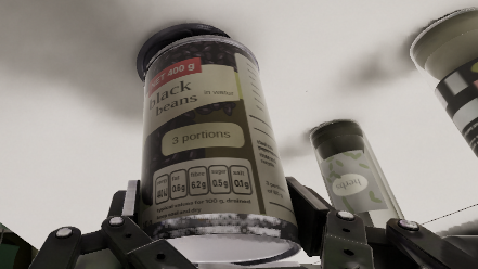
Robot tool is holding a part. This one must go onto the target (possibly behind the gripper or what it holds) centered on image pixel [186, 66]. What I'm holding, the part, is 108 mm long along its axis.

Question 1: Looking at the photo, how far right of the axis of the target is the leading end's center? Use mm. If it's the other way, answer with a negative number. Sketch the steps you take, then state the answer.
Leading end at (199, 81), target at (186, 66)
Gap along the axis ≈ 9.3 mm
Pushed straight on, it lands at (198, 70)
Its miss has a component of 11.5 px right
Scale that way ≈ 1.5 px/mm
Offset = 11.5 / 1.5 = 7.7 mm
=> 7.7
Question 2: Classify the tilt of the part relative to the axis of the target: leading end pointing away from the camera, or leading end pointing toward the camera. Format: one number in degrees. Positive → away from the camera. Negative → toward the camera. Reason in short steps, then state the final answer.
If it were straight, the part would be seen about 48° from end-on
It's seen about 47° from end-on
Its rear end leans 48 - 47 = 1° toward the camera, so its leading end points away from the camera
=> 1
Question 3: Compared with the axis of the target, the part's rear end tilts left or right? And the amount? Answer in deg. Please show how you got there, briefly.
Leading end at (199, 81)
50 mm back along its center line: (206, 146)
If it were straight, that would be at (207, 146)
The difference has a component of 1.5 px left
At about 1.79 px/mm, that's 1.5 / 1.79 = 0.8 mm
Its rear end leans asin(0.8 / 50) = 1° that way, so its leading end points right
=> left, 1 deg
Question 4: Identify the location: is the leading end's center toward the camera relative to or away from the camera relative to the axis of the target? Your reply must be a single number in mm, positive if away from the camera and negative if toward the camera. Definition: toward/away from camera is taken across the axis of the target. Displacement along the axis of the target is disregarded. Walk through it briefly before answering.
Leading end at (199, 81), target at (186, 66)
Gap along the axis ≈ 9.3 mm
Pushed straight on, it lands at (198, 70)
Its miss has a component of 5.5 px away from the camera
Scale that way ≈ 1.06 px/mm
Offset = 5.5 / 1.06 = 5.2 mm
=> 5.2
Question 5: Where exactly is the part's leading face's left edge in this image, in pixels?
(144, 87)
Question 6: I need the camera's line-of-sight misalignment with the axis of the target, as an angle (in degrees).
45 deg
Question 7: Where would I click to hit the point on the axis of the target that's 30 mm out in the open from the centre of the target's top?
(190, 102)
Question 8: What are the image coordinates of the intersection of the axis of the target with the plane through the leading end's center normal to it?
(187, 77)
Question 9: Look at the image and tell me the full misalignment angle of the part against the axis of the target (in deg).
1 deg
